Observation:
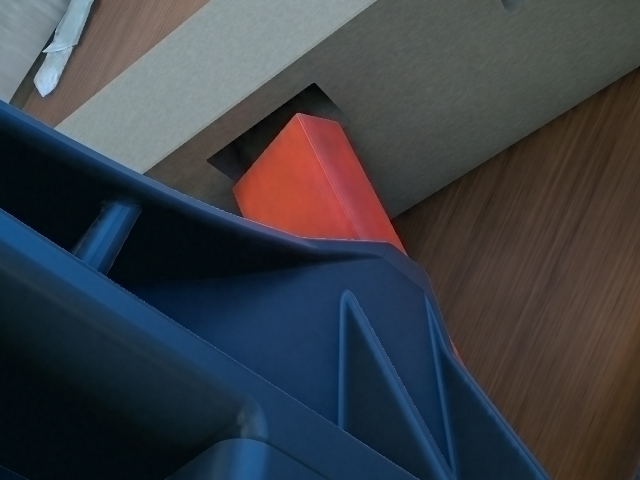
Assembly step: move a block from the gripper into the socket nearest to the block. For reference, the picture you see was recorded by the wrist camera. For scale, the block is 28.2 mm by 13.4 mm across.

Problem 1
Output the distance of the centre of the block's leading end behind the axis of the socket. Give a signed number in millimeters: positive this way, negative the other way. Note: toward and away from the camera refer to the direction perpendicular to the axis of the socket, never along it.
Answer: -0.3
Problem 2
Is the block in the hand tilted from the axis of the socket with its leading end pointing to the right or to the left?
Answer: left
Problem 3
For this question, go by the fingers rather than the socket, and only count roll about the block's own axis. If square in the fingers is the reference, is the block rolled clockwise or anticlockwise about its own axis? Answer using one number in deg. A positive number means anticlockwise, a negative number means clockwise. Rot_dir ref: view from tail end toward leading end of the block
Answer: 7
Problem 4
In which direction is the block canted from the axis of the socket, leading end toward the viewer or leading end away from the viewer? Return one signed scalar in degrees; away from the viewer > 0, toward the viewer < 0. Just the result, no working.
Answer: -9
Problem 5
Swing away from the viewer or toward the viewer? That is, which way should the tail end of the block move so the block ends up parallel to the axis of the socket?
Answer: toward
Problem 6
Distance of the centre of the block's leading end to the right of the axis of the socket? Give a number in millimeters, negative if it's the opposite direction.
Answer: -0.3
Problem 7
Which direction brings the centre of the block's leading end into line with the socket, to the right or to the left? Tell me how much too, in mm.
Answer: 0.3 mm right
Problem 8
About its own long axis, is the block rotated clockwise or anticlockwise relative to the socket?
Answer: anticlockwise
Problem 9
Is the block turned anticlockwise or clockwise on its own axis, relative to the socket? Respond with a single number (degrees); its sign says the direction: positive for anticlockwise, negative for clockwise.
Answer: 21
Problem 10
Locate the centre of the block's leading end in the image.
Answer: [283, 155]
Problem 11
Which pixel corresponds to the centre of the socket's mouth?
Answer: [279, 140]
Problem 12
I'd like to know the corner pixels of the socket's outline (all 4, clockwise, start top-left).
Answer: [205, 160], [314, 81], [351, 121], [249, 192]
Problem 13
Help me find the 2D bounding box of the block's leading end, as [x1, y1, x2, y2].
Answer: [230, 111, 338, 193]
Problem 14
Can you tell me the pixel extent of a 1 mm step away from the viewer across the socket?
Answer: 2.8
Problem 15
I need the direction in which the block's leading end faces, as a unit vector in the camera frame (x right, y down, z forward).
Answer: [-0.38, -0.83, 0.42]
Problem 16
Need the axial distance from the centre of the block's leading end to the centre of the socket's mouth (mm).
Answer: 5.2
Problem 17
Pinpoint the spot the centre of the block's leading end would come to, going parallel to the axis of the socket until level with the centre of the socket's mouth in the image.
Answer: [278, 140]
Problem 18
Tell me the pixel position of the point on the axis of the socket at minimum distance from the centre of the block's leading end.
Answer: [285, 155]
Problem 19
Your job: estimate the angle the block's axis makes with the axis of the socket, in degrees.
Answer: 10
